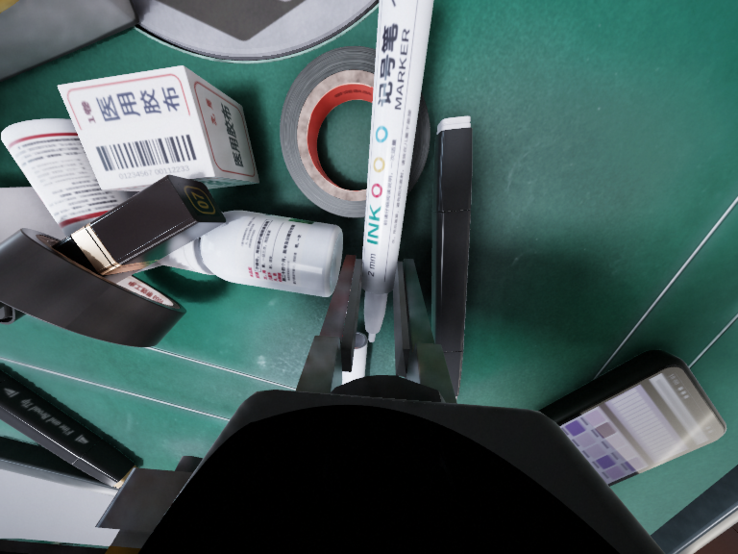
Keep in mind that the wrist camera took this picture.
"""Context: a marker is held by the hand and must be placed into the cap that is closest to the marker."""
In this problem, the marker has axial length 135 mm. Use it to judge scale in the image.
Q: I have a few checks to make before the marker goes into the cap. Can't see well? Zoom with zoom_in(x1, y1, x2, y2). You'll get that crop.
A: zoom_in(320, 290, 430, 400)
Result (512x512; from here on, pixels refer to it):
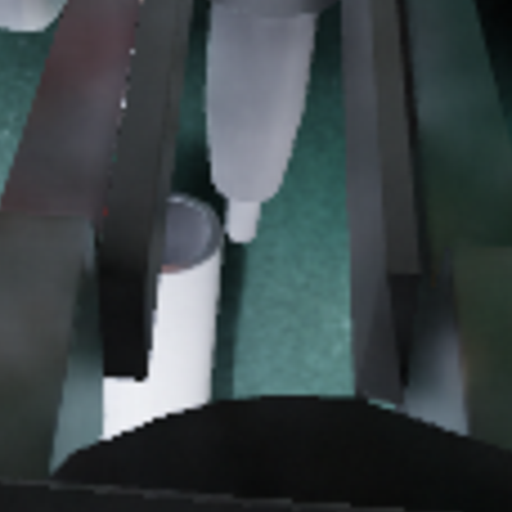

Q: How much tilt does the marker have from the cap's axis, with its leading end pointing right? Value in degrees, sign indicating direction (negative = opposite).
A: -1.0

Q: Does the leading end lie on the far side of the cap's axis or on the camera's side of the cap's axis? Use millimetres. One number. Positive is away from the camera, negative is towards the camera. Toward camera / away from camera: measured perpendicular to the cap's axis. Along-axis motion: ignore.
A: -10.0

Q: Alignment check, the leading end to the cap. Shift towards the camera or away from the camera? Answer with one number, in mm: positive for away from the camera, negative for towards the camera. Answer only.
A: +10.0
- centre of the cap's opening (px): (162, 230)
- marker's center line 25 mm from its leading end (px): (260, 44)
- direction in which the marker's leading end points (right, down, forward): [-0.07, 0.89, 0.45]
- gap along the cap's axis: 8.4 mm
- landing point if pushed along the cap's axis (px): (235, 296)
